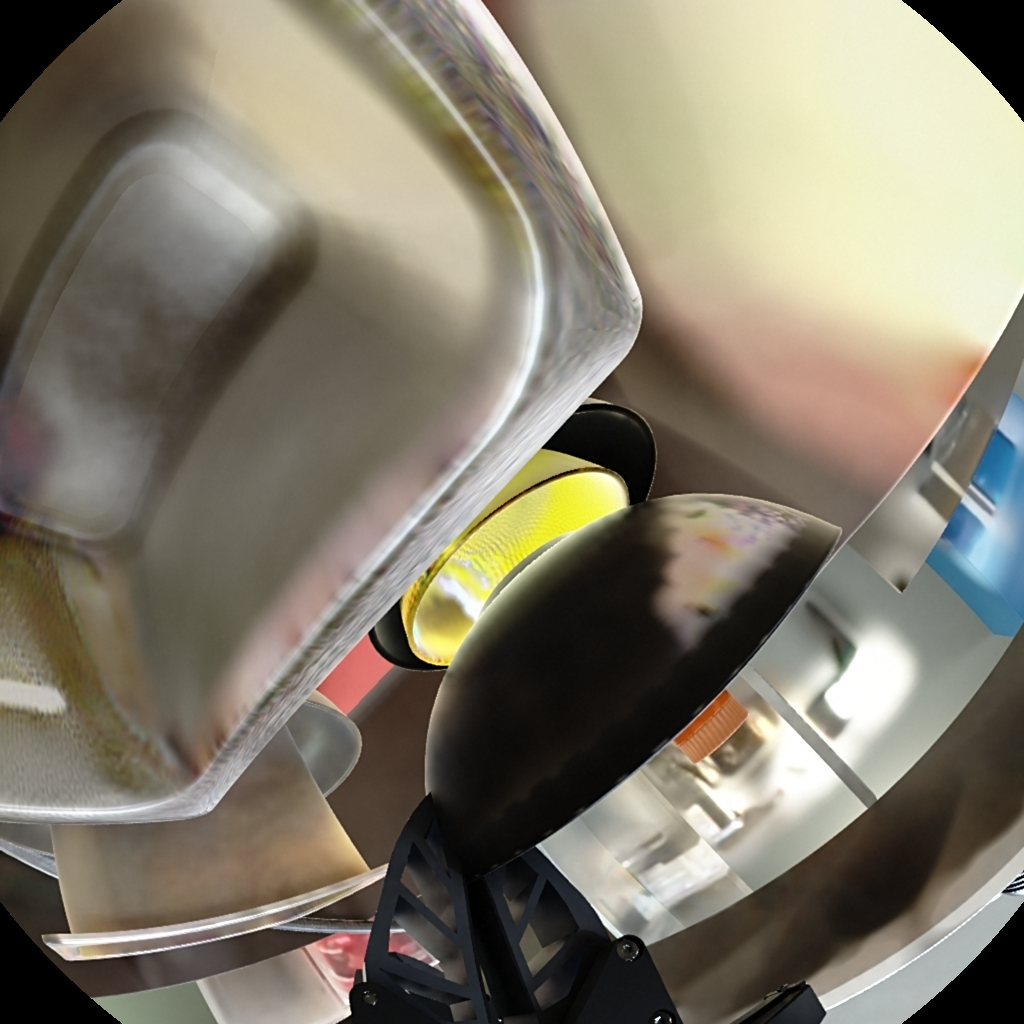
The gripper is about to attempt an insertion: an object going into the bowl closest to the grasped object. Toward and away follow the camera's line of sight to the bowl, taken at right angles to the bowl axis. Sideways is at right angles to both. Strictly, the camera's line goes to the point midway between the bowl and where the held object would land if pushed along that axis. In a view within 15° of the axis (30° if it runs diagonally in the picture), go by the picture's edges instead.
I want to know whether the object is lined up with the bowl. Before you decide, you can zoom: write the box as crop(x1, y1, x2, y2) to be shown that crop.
crop(340, 410, 760, 830)
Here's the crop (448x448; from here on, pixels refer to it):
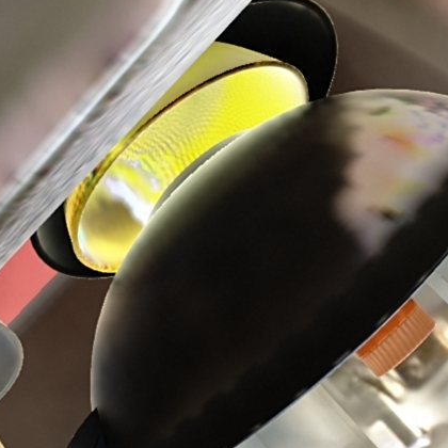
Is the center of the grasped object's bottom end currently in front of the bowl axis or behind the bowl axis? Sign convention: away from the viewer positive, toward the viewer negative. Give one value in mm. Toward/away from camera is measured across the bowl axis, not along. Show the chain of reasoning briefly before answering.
Leading end at [214, 194], bowl at [200, 180]
Gap along the axis ≈ 10.5 mm
Pushed straight in, it lands at [197, 174]
Its miss has a component of 6.2 px toward the viewer
Scale that way ≈ 1.11 px/mm
Offset = 6.2 / 1.11 = 5.6 mm
So: -5.6
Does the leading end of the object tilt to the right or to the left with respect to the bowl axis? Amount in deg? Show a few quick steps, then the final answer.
Leading end at [214, 194]
50 mm back along its center line: [306, 293]
If it were straight, that would be at [304, 295]
The difference has a component of 3.3 px to the right
At about 3.0 px/mm, that's 3.3 / 3.0 = 1.1 mm
Its rear end leans asin(1.1 / 50) = 1° that way, so its leading end points to the left
So: left, 1°
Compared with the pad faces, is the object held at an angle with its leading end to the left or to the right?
left
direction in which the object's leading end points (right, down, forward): [-0.60, -0.60, 0.54]
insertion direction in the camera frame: [-0.58, -0.61, 0.54]
